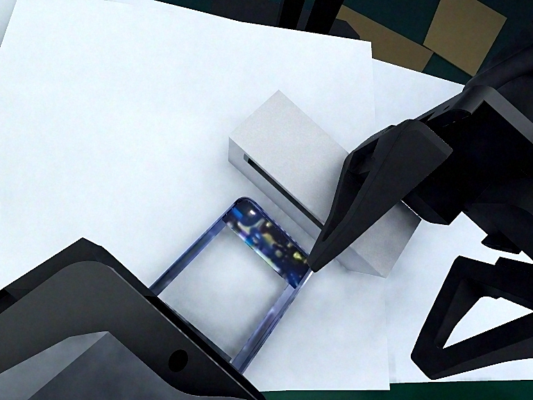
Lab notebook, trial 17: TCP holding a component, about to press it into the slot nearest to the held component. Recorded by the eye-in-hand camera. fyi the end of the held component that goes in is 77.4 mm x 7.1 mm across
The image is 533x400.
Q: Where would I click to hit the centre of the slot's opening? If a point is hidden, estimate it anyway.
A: [291, 199]
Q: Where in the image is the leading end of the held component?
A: [281, 228]
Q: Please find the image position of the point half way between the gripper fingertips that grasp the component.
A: [149, 387]
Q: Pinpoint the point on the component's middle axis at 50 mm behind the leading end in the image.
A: [235, 283]
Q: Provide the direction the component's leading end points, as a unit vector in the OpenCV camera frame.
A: [0.64, -0.68, 0.36]
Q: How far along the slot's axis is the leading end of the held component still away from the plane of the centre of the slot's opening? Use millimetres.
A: 15.0 mm
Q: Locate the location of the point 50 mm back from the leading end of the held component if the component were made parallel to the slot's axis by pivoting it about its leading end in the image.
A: [235, 282]
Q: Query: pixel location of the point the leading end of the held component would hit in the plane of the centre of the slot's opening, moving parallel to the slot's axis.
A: [293, 213]
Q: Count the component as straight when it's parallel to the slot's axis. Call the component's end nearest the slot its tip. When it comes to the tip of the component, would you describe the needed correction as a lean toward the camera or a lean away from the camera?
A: Toward
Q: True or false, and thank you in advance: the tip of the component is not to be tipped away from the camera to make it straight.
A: True
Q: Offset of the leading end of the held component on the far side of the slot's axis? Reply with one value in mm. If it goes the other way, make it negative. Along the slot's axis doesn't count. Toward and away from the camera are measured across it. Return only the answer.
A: 21.3
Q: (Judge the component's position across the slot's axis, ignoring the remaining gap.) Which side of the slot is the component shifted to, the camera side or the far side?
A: The far side, 21.3 mm.
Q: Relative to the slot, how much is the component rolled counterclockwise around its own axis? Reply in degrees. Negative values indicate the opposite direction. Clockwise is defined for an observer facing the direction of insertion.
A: -5
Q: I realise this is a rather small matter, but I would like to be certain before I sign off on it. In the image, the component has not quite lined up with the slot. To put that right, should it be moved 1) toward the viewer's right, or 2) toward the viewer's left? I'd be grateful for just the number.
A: 2
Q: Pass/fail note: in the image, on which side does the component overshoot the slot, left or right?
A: Right
